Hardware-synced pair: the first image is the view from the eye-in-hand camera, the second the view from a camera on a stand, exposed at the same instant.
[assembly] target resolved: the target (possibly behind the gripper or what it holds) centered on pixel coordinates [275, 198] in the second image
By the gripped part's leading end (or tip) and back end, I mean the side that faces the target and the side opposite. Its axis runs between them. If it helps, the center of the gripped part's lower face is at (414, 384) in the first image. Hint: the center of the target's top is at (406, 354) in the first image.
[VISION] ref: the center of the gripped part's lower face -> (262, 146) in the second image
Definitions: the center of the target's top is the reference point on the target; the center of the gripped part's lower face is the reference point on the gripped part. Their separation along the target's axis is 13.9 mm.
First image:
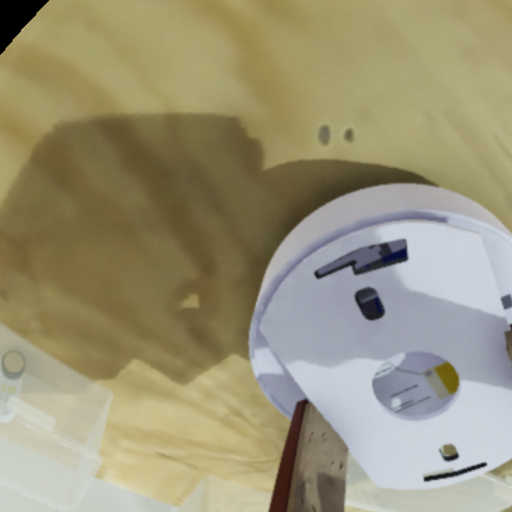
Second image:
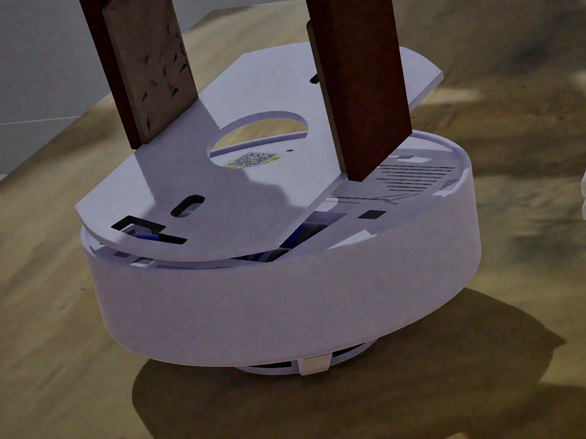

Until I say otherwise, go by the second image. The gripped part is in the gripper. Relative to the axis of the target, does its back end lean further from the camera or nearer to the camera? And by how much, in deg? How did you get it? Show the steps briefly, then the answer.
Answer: If it were straight, the gripped part would be seen about 73° from end-on
It's seen about 61° from end-on
Its back end leans 73 - 61 = 12° nearer to the camera, so its leading end points further from the camera
Final answer: nearer, 12°
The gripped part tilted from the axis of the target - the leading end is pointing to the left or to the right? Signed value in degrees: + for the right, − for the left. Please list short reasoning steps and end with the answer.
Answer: Leading end at (262, 146)
10 mm back along its center line: (251, 111)
If it were straight, that would be at (254, 107)
The difference has a component of 3.5 px to the left
At about 4.16 px/mm, that's 3.5 / 4.16 = 0.8 mm
Its back end leans asin(0.8 / 10) = 5° that way, so its leading end points to the right
Final answer: 5
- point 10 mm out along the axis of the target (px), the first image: (412, 377)
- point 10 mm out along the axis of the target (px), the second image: (268, 160)
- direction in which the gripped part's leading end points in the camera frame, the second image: [0.24, 0.81, 0.53]
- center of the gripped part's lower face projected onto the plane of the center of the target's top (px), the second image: (272, 199)
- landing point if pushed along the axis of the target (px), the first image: (406, 352)
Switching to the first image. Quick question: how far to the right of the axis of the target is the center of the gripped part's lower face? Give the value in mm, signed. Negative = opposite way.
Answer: 0.2
